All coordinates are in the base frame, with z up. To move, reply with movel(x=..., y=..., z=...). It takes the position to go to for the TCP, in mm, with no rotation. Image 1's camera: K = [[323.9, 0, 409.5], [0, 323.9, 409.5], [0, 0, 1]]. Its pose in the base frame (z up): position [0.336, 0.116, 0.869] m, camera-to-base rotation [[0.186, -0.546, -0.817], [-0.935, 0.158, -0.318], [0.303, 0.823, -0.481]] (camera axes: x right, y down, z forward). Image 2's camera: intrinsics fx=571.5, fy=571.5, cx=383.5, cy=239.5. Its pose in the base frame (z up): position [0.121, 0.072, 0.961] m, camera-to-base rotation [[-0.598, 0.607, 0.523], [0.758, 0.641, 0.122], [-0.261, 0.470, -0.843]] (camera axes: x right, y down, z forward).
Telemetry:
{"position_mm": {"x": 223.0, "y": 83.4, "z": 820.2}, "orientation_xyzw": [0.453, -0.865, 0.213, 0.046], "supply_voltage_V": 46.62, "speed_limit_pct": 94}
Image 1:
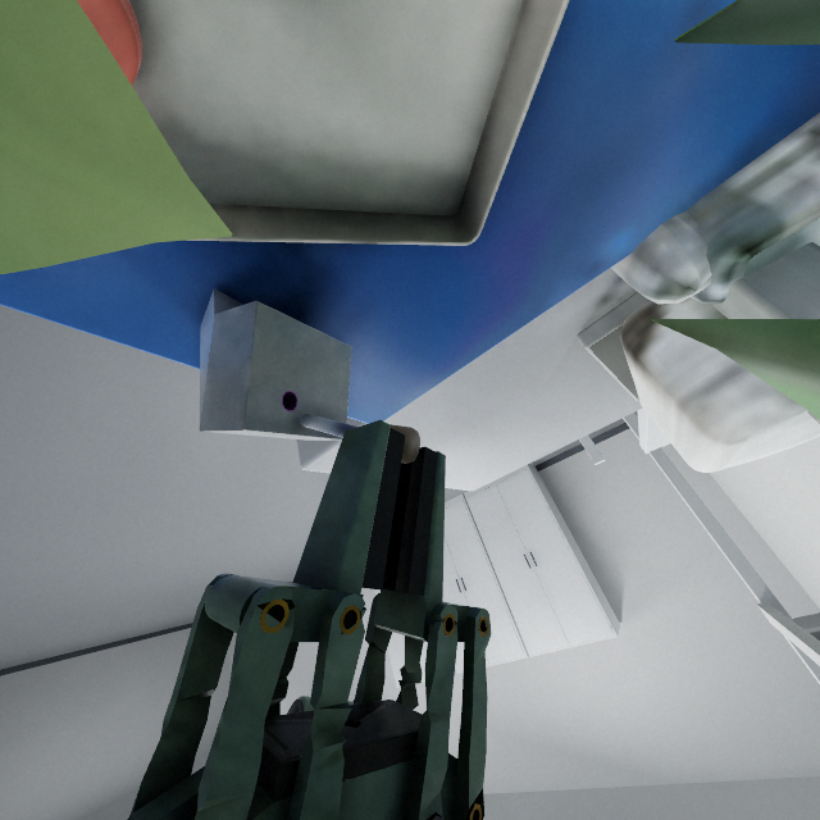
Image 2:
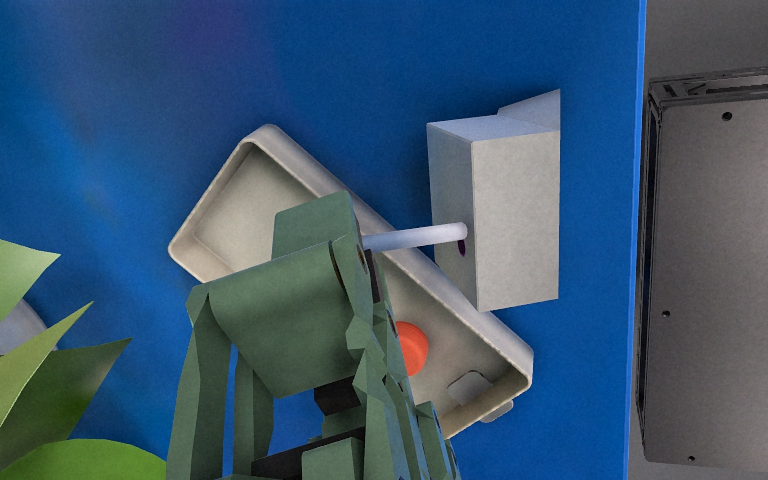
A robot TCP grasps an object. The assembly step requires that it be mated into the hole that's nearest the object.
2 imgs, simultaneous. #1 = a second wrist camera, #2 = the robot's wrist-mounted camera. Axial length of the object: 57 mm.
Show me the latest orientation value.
[0.453, -0.865, 0.213, 0.046]
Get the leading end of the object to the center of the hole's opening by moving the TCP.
movel(x=230.9, y=88.0, z=814.5)
